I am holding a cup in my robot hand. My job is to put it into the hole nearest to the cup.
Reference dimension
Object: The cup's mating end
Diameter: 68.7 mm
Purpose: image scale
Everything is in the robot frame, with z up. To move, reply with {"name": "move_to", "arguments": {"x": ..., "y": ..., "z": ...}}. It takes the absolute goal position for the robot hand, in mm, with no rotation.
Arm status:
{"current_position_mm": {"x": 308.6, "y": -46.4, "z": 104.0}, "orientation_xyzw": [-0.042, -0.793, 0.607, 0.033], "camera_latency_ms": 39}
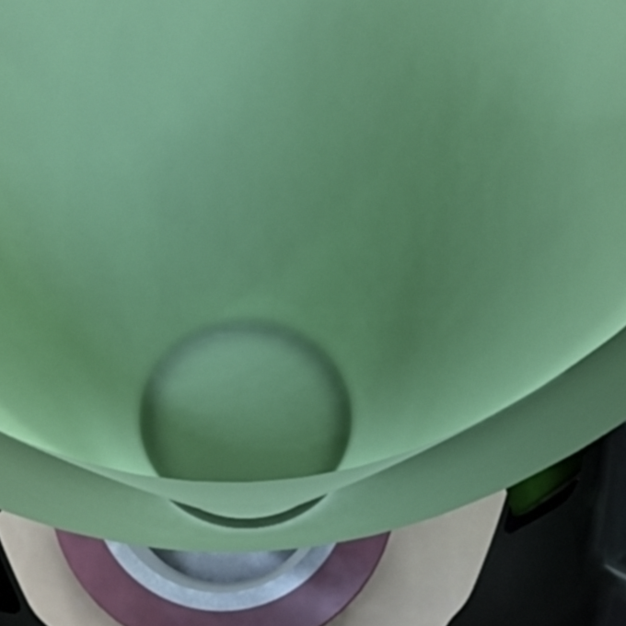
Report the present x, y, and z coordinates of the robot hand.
{"x": 308.6, "y": -46.4, "z": 104.0}
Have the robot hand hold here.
{"name": "move_to", "arguments": {"x": 308.6, "y": -46.4, "z": 104.0}}
